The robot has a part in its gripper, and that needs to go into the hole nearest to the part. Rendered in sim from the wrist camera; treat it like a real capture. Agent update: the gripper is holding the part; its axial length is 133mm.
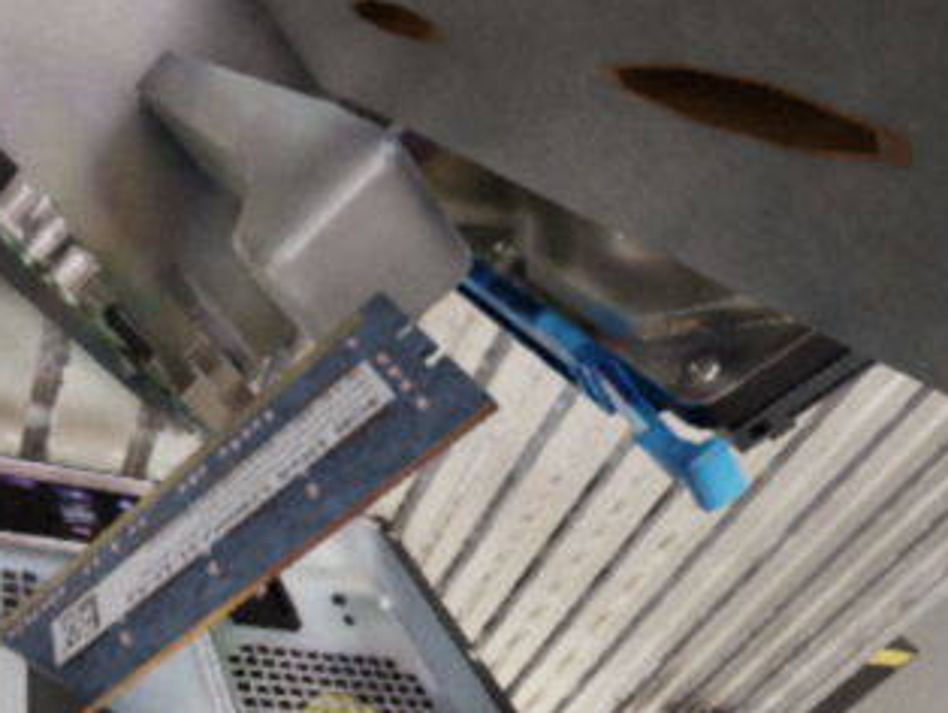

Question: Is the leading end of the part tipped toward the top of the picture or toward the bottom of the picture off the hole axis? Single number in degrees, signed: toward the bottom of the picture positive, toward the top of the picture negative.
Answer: 1
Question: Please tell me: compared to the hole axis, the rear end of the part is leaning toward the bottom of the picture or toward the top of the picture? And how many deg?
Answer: 1° up
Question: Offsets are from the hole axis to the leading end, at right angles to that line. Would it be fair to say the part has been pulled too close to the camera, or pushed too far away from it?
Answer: pushed
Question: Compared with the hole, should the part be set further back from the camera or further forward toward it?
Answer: Further forward
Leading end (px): [433, 341]
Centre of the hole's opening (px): [726, 103]
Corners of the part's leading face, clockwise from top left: [380, 289], [495, 400], [501, 408], [385, 296]
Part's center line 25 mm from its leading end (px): [260, 482]
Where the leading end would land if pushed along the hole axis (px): [712, 108]
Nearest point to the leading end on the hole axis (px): [437, 343]
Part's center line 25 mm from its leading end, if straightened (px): [262, 484]
